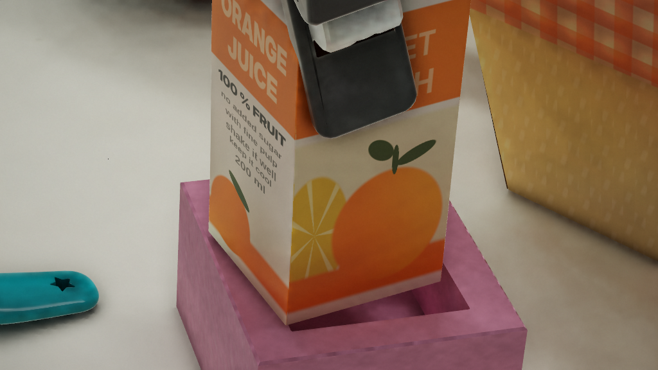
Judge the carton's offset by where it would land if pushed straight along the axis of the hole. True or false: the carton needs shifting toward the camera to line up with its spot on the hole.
True
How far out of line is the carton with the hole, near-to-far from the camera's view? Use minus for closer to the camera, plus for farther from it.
+2.0 mm
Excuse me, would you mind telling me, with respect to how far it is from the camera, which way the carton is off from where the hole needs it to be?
Too far from the camera
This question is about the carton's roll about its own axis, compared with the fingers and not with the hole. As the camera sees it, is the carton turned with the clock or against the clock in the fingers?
against
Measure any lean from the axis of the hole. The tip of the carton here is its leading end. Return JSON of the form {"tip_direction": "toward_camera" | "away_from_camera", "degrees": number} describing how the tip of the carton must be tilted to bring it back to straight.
{"tip_direction": "toward_camera", "degrees": 2}
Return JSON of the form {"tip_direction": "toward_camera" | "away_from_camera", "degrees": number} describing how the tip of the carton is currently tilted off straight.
{"tip_direction": "away_from_camera", "degrees": 2}
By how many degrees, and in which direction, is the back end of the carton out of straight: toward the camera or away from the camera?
2°, toward the camera
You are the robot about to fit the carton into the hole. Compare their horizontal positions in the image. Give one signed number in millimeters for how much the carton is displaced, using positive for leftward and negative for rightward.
+7.1 mm
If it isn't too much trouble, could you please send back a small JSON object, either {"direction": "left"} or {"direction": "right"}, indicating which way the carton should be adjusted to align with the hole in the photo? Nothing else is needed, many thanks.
{"direction": "right"}
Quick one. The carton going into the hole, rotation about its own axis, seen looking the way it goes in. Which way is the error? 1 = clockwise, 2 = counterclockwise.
2
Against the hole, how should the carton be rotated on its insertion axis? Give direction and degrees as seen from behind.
Clockwise 12°
